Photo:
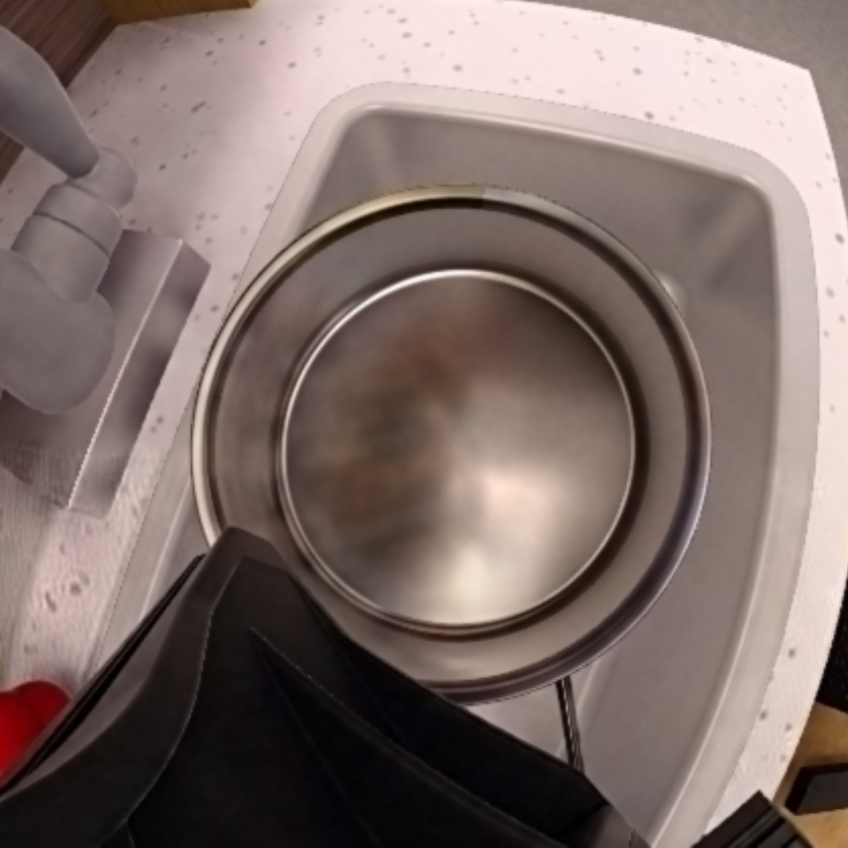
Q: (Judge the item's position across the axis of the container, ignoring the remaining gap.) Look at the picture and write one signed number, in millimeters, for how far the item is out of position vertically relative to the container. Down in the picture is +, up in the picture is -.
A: -6 mm
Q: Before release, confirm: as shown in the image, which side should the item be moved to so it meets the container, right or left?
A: Right
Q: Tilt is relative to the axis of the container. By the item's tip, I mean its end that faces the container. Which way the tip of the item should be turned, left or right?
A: It should be turned to the left.
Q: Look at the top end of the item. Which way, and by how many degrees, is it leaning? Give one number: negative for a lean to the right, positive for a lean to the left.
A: +5.3°
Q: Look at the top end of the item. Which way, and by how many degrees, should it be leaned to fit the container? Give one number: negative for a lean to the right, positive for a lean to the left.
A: -5.3°
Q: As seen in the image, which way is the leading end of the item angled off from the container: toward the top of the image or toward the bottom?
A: top
